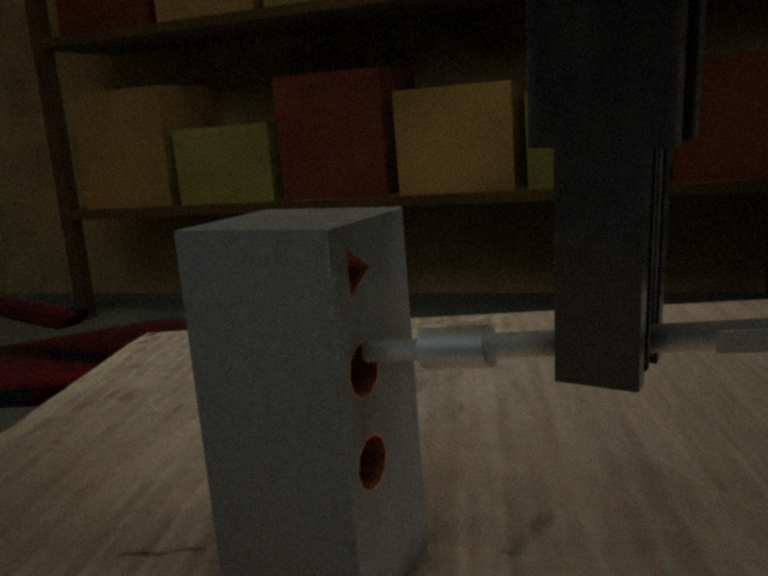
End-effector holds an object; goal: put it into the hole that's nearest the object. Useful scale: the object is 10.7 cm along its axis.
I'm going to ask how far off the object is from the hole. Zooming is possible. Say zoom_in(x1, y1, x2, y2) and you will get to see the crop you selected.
zoom_in(330, 270, 510, 450)
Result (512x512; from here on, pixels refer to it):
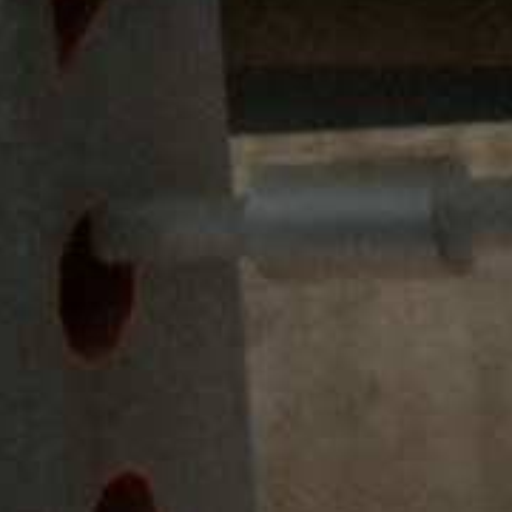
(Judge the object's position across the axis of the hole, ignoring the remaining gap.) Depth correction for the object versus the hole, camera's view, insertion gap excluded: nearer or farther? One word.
farther
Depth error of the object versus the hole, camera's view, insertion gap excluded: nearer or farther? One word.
nearer
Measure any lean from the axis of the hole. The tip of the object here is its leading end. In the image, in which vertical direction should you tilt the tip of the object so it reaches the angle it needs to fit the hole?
Up
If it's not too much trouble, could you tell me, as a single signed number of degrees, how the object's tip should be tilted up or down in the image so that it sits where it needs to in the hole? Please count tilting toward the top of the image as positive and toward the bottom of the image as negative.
+6°
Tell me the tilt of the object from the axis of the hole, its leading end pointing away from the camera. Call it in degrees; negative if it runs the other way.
3
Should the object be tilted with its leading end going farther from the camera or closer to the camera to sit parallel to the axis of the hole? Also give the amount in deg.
closer, 3°
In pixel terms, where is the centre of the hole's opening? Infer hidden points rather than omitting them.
(98, 282)
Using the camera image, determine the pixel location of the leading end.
(105, 232)
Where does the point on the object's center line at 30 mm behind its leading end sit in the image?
(452, 217)
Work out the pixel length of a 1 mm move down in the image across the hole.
12.5
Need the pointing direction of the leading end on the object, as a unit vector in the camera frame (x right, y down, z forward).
[-0.86, 0.08, 0.51]
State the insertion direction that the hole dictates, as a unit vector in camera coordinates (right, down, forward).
[-0.88, -0.03, 0.47]
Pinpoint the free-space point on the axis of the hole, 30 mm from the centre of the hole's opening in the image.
(449, 313)
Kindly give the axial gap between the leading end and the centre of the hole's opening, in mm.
1 mm
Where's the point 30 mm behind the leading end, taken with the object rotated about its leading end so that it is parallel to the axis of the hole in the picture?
(460, 259)
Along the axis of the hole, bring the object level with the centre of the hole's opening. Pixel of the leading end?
(93, 231)
